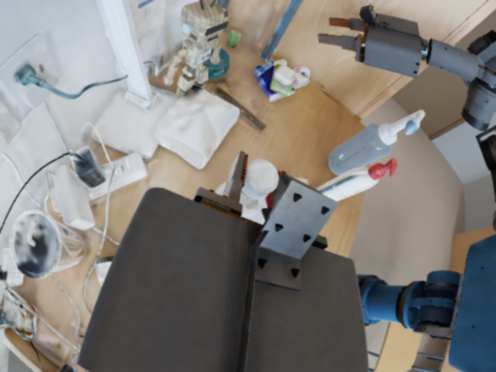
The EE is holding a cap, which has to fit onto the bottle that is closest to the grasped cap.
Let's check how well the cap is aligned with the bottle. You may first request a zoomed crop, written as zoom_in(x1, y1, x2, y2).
zoom_in(200, 130, 300, 230)
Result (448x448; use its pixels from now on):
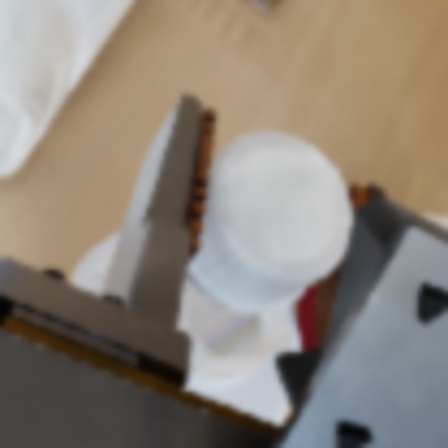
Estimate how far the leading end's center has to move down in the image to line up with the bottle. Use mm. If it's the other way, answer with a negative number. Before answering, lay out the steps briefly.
Leading end at (243, 234), bottle at (233, 306)
Gap along the axis ≈ 14.3 mm
Pushed straight on, it lands at (219, 257)
Its miss has a component of 48.4 px up in the image
Scale that way ≈ 4.93 px/mm
Offset = 48.4 / 4.93 = 9.8 mm
So: 9.8
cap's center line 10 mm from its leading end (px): (268, 217)
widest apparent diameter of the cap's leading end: 165 px
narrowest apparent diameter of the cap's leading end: 139 px
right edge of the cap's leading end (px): (315, 245)
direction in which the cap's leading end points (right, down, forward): [-0.41, 0.29, 0.86]
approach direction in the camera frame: [-0.31, 0.29, 0.91]
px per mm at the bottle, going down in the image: 5.0
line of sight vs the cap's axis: 32°
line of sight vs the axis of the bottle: 24°
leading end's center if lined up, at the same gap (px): (259, 287)
